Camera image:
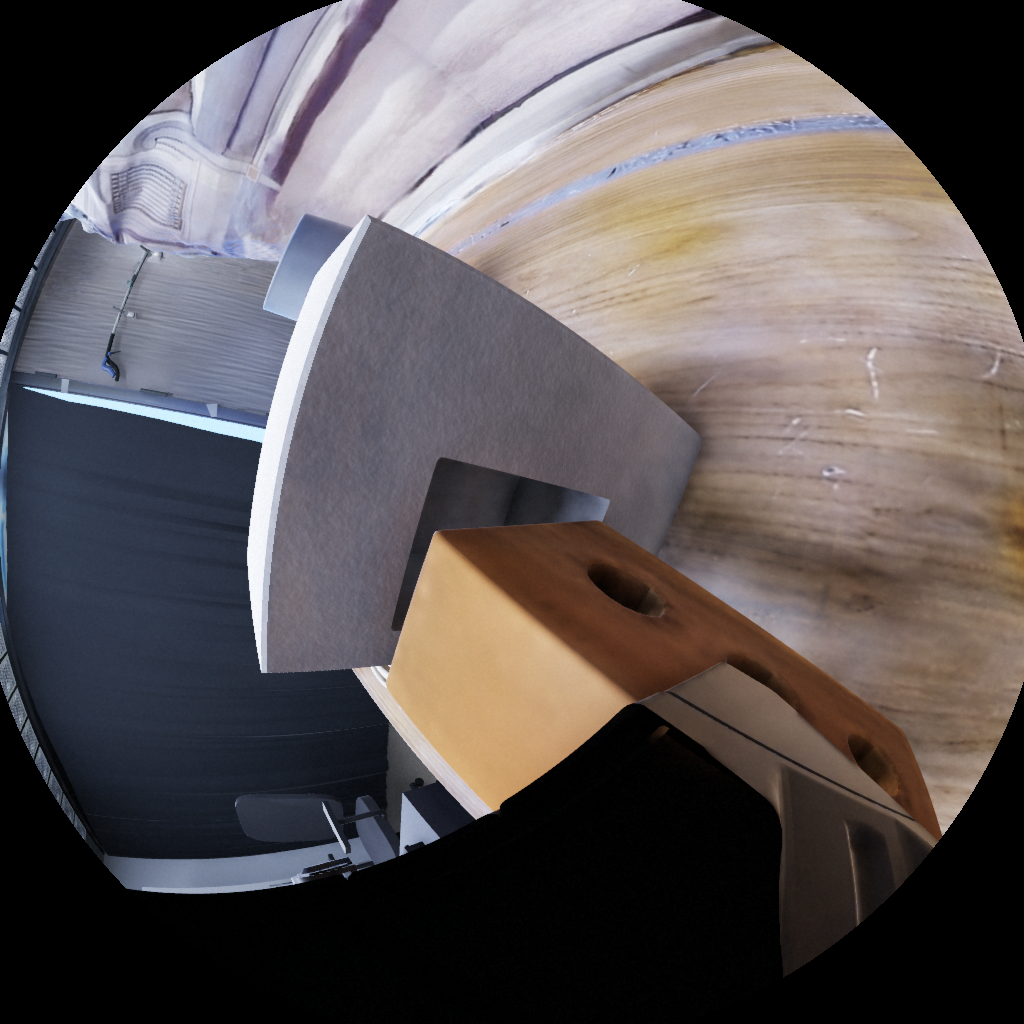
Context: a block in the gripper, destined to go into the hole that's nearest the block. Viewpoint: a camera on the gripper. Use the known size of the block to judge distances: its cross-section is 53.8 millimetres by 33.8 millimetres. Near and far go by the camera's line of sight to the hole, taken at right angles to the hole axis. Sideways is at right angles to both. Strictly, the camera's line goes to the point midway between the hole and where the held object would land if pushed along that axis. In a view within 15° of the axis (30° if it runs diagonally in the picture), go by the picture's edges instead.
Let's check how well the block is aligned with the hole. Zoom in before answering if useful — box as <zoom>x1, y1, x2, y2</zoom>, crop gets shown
<zoom>110, 320, 680, 890</zoom>
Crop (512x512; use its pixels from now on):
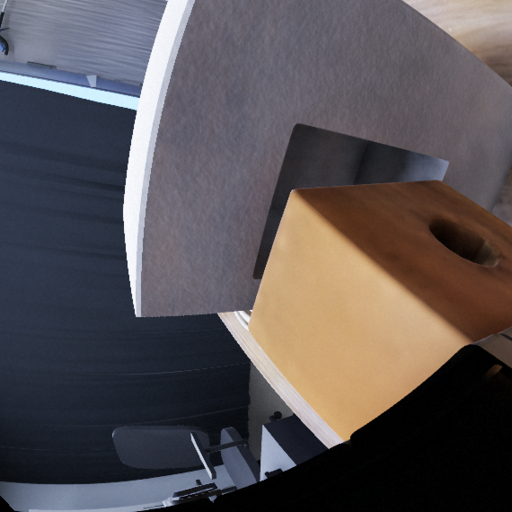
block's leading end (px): (356, 243)
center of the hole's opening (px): (366, 212)
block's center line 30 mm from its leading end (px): (457, 327)
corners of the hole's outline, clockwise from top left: (295, 122), (449, 161), (407, 263), (251, 279)
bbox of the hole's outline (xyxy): [251, 122, 449, 279]
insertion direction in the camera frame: [-0.61, -0.36, 0.70]
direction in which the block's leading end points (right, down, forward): [-0.69, -0.49, 0.54]
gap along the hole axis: 9 mm
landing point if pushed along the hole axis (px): (334, 225)
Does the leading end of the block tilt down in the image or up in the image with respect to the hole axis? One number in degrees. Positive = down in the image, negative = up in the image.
-2
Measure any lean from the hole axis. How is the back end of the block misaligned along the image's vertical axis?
Tilted down
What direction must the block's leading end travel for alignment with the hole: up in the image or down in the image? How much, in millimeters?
up, 8 mm
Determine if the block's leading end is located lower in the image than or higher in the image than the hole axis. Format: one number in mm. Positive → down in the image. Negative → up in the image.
8
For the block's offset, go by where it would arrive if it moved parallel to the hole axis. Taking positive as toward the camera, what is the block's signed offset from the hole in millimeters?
+7 mm
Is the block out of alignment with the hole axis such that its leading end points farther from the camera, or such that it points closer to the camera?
closer
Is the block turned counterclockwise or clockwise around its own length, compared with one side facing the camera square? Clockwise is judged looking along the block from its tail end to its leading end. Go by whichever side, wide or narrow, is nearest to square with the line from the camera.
counterclockwise
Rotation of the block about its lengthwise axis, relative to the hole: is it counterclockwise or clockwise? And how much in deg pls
counterclockwise, 3°
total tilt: 13°
